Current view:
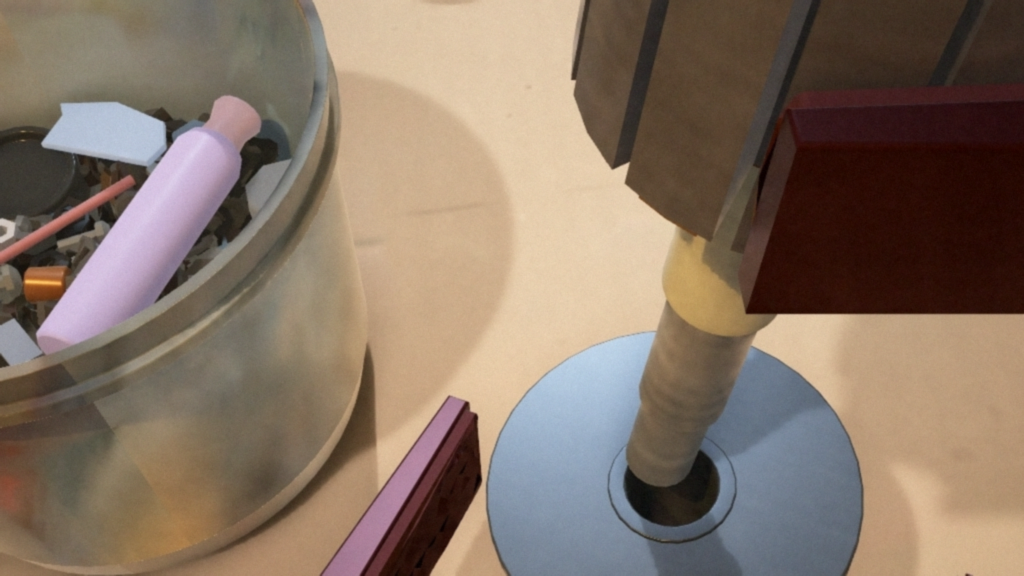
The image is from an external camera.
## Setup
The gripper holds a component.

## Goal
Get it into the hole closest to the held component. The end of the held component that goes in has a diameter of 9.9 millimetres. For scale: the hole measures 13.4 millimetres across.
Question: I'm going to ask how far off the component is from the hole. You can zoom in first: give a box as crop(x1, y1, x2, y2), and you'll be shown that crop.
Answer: crop(500, 346, 730, 576)
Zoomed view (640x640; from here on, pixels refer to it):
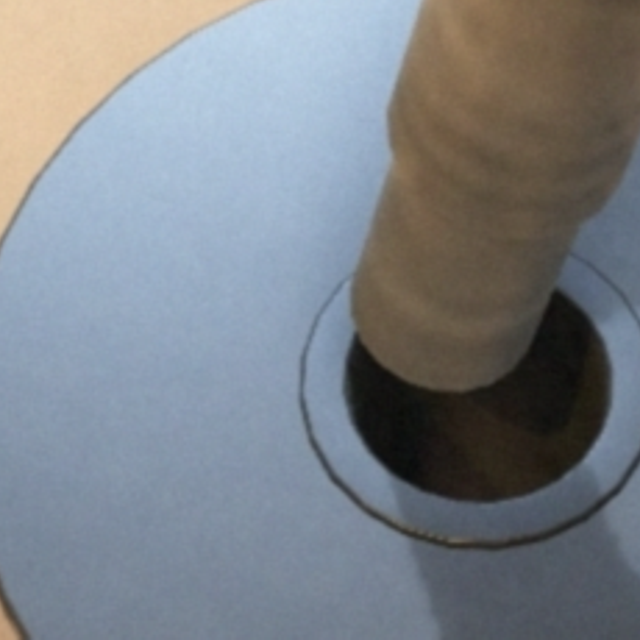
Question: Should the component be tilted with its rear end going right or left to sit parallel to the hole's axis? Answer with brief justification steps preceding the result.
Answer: Leading end at [439, 315]
30 mm back along its center line: [551, 13]
If it were straight, that would be at [430, 6]
The difference has a component of 120.7 px right
At about 21.49 px/mm, that's 120.7 / 21.49 = 5.6 mm
Its rear end leans asin(5.6 / 30) = 11° that way, so its leading end points left
Answer: Left
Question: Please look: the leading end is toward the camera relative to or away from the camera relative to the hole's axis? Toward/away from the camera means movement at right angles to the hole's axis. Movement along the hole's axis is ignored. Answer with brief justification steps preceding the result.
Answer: Leading end at [439, 315], hole at [477, 382]
Gap along the axis ≈ 1.7 mm
Pushed straight in, it lands at [439, 330]
Its miss has a component of 51.7 px away from the camera
Scale that way ≈ 16.74 px/mm
Offset = 51.7 / 16.74 = 3.1 mm
Answer: Away
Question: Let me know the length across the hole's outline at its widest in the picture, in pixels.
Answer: 262
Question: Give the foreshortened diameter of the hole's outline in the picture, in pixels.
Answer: 229
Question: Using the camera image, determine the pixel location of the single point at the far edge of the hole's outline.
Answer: [475, 267]
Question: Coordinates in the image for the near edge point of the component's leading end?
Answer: [440, 400]
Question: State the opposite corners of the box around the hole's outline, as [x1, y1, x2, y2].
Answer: [348, 268, 609, 498]
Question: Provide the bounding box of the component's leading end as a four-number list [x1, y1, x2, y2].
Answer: [346, 233, 532, 399]
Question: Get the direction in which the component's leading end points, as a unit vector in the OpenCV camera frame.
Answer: [-0.09, 0.57, 0.82]
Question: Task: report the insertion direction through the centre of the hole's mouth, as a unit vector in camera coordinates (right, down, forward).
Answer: [0.10, 0.58, 0.81]
